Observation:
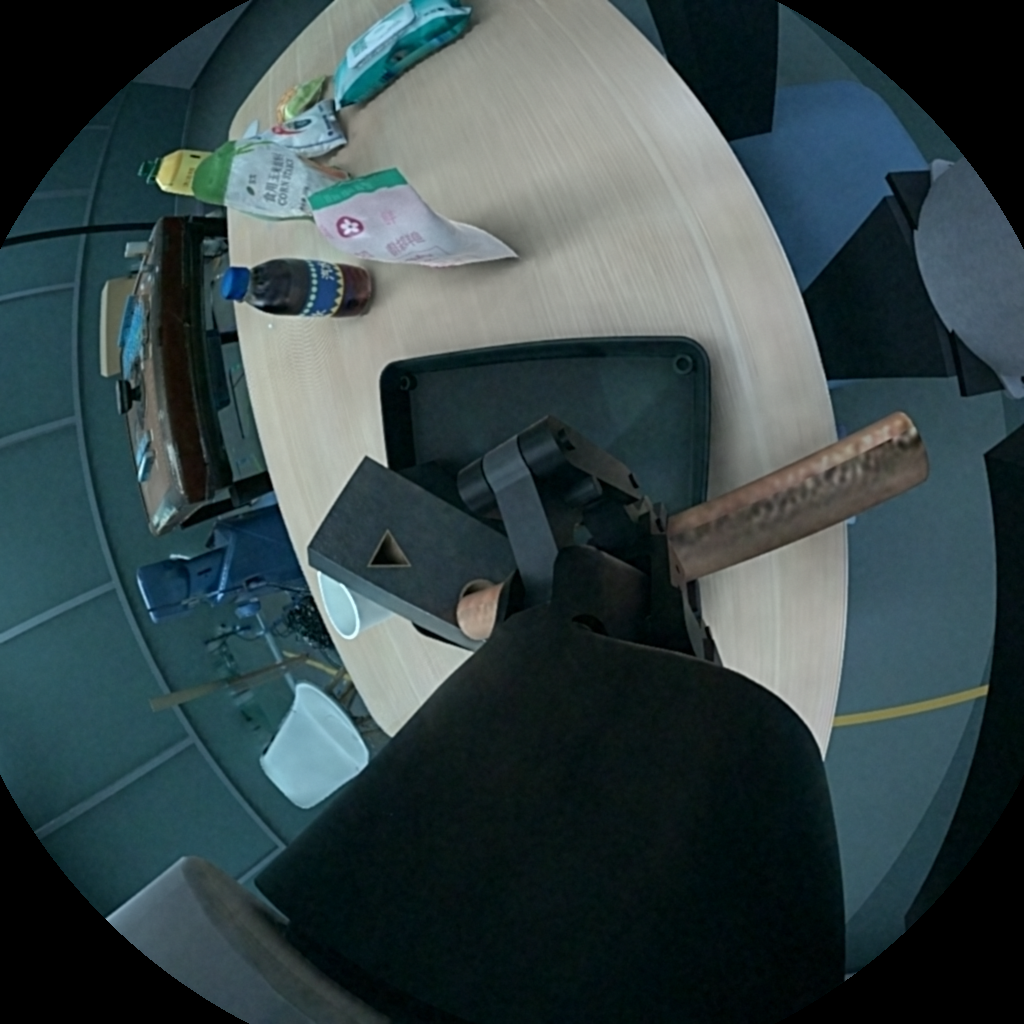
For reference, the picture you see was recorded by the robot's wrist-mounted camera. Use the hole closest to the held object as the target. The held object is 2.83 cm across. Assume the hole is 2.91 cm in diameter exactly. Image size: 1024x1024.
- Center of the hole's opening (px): (482, 603)
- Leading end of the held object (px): (474, 617)
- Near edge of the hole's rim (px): (463, 610)
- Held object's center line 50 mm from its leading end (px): (536, 598)
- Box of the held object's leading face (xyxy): [455, 595, 491, 640]
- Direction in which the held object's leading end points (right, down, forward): [-0.71, 0.37, 0.59]
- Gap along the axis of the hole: 15 mm
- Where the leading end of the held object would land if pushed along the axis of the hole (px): (465, 620)
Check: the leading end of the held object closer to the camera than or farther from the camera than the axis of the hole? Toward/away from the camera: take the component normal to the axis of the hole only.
Closer
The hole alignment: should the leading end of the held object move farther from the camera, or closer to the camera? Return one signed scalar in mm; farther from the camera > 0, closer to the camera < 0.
16
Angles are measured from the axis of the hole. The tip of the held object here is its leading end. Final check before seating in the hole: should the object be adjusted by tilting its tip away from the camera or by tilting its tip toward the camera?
It should be adjusted by tilting its tip 20° away from the camera.
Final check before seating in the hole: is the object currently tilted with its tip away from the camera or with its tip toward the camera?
It is tilted with its tip 20° toward the camera.
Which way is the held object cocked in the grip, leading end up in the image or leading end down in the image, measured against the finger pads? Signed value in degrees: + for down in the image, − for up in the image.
0
